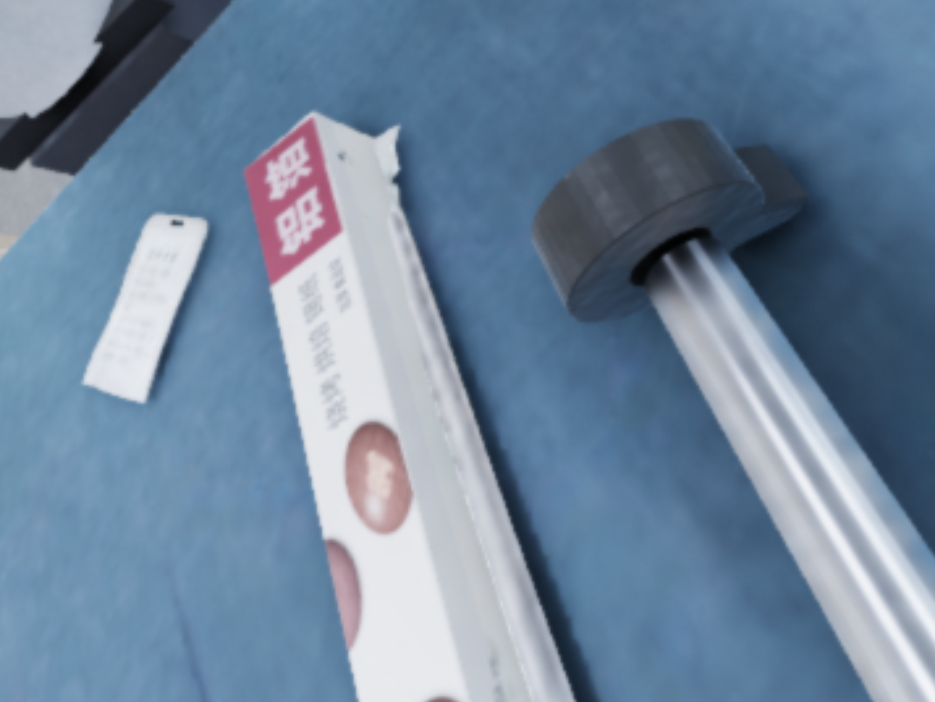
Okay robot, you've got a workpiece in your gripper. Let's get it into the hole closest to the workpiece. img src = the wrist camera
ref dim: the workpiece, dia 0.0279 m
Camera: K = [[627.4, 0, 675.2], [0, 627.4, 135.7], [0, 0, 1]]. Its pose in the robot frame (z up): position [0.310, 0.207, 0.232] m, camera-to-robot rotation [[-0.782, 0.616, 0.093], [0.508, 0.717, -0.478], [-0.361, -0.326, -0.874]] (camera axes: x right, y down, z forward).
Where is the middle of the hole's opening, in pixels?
(671, 257)
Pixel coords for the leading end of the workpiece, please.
(683, 266)
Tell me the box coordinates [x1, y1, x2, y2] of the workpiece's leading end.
[644, 236, 721, 295]
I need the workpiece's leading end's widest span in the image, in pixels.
88 px
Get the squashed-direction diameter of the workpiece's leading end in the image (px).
40 px
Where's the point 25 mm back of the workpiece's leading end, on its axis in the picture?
(724, 332)
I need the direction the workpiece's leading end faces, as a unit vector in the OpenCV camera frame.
[-0.47, -0.65, 0.60]
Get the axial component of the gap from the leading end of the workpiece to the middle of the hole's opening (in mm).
3.9 mm
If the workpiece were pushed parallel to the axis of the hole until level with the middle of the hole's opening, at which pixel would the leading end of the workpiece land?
(677, 256)
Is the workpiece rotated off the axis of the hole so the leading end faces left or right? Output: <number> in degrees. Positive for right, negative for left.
+1
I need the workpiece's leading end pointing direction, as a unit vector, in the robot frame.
[0.02, -0.99, -0.14]
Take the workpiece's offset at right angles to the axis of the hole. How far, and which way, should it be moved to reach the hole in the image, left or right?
1.8 mm left
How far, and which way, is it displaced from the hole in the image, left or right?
1.8 mm right
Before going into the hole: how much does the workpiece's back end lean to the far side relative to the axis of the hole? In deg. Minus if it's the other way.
-8
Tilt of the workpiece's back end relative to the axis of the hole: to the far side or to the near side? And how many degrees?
near side, 8°
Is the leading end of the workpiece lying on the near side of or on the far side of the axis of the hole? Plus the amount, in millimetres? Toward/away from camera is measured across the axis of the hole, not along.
Unclear from this view: somewhere between 3.0 mm to the near side and 8.0 mm to the far side. A closer look or another angle would help.
